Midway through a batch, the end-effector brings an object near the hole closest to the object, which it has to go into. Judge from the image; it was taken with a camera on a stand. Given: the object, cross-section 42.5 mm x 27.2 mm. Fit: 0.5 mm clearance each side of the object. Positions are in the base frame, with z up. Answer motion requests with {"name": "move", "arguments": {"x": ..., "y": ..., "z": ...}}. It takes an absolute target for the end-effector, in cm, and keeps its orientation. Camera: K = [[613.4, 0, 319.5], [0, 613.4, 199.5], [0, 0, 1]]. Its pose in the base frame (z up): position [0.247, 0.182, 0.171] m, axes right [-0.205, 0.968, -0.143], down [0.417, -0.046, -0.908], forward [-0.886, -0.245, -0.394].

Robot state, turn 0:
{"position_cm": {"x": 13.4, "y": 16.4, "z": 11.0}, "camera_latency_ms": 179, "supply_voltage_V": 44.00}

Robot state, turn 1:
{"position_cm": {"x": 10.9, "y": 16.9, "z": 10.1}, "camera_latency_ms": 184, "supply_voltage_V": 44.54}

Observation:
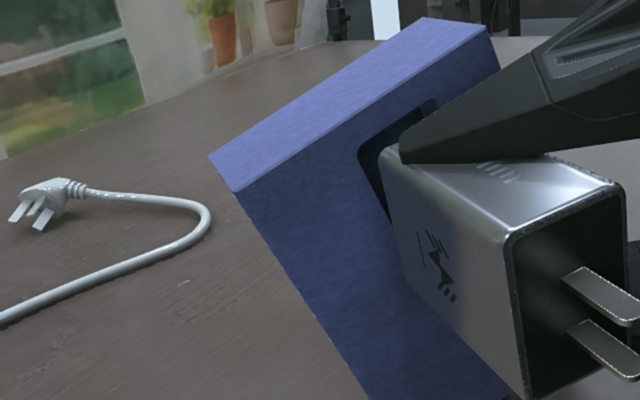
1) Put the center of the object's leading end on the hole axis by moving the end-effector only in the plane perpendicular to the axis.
{"name": "move", "arguments": {"x": 10.7, "y": 17.2, "z": 10.1}}
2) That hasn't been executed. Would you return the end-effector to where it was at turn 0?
{"name": "move", "arguments": {"x": 13.4, "y": 16.4, "z": 11.0}}
